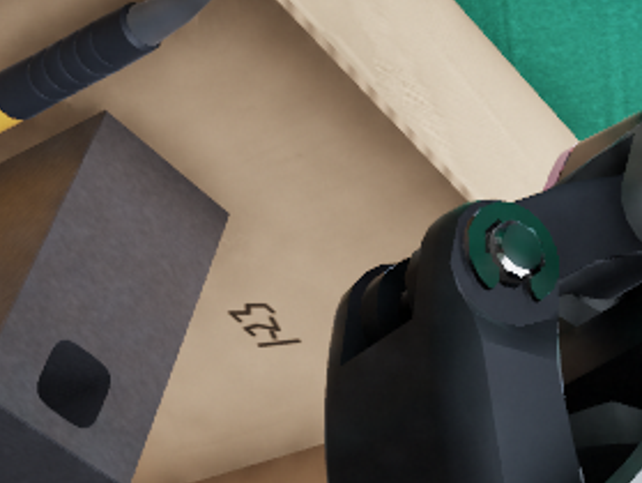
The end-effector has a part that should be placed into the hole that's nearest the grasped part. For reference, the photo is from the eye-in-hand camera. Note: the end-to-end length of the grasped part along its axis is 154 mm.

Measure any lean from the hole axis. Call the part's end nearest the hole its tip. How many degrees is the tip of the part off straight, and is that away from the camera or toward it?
27°, away from the camera

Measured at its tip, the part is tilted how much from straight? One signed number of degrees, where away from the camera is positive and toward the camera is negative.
+27°

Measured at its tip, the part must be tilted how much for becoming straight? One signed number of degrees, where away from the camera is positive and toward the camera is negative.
-27°
